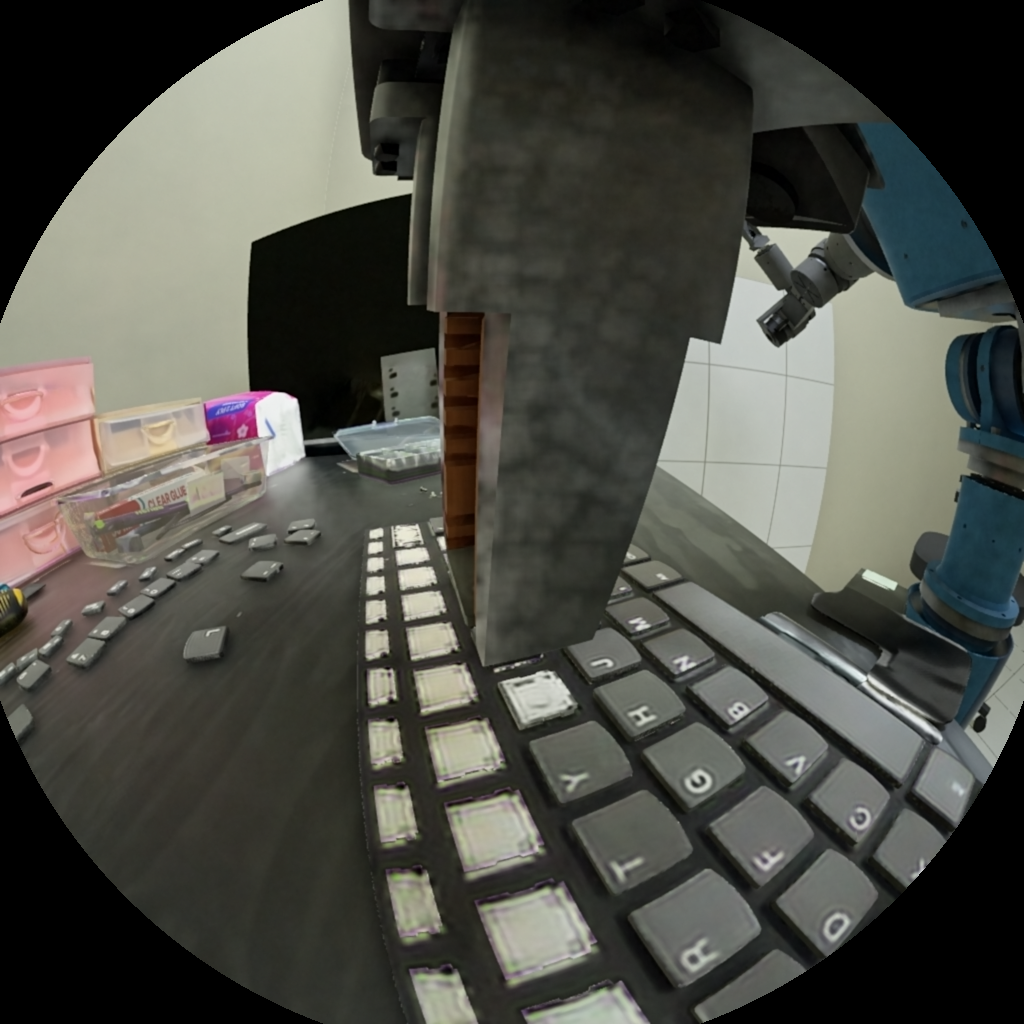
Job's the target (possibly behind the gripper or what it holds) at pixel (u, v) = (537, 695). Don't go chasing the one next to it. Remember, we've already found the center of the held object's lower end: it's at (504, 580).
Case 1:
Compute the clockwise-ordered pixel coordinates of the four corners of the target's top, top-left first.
(497, 682), (552, 668), (580, 707), (519, 726)
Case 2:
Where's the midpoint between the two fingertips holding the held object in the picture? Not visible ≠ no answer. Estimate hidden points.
(508, 582)
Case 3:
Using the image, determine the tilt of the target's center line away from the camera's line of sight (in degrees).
44°
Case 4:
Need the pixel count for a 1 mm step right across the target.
4.7
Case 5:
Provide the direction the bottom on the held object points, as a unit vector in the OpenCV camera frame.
[-0.05, 0.84, 0.54]
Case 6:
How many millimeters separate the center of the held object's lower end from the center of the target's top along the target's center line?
33.0 mm
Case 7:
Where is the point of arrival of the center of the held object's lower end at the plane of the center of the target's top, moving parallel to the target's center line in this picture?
(510, 722)
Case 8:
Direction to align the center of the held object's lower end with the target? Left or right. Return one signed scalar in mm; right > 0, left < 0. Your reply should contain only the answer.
5.5
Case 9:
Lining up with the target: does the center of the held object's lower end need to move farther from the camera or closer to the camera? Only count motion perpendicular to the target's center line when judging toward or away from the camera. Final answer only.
Farther
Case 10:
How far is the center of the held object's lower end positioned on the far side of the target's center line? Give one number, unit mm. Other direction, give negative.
-7.6
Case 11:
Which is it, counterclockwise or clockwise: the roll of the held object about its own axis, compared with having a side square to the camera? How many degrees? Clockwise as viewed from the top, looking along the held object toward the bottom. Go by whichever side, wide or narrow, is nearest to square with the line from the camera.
Counterclockwise, 19°
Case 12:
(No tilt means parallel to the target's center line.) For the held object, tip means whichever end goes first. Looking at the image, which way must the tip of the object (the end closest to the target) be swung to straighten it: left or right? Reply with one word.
right
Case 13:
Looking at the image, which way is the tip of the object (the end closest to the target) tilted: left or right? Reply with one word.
left
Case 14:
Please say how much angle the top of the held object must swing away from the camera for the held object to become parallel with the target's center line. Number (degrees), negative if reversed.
14
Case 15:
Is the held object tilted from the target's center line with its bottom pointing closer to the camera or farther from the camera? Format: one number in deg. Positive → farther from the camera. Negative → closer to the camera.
14
